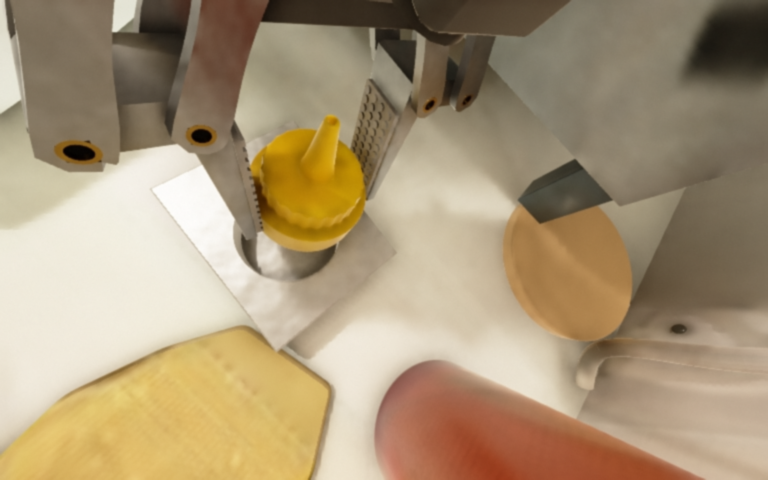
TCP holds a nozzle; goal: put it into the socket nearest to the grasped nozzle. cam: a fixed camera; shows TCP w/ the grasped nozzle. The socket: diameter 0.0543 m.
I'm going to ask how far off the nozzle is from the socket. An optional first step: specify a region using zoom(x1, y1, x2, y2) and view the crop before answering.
zoom(160, 40, 430, 310)
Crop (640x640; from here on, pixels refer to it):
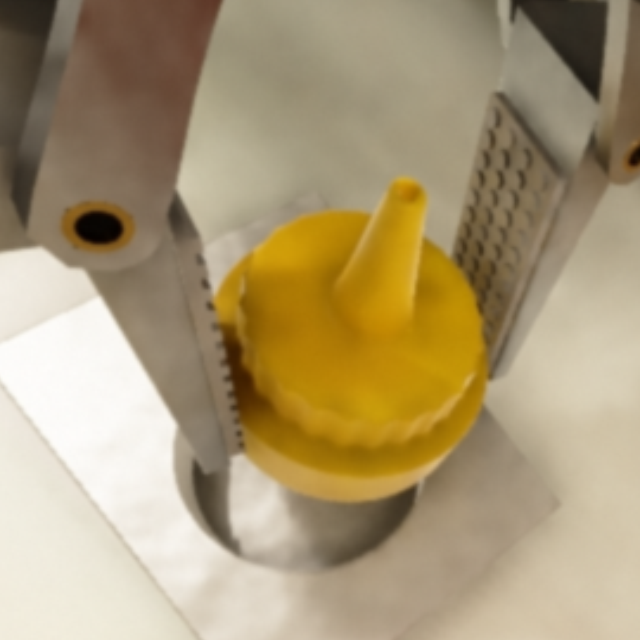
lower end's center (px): [347, 387]
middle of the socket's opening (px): [306, 450]
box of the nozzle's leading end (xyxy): [213, 281, 460, 502]
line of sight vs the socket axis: 15.0°
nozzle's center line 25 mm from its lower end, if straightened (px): [345, 340]
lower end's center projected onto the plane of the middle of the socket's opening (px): [347, 396]

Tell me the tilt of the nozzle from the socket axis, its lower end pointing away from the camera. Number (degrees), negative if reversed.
-2.5

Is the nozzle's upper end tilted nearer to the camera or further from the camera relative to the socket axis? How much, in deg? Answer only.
2.5° further

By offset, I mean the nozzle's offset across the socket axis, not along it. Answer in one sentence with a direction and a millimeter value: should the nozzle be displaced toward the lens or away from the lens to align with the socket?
It should be displaced 11.9 mm toward the lens.

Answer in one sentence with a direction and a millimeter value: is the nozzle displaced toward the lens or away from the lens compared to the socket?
It is displaced 11.9 mm away from the lens.

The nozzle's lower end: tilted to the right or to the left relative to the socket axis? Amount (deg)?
8.3° left

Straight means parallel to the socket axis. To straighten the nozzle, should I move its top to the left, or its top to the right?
Top to the left
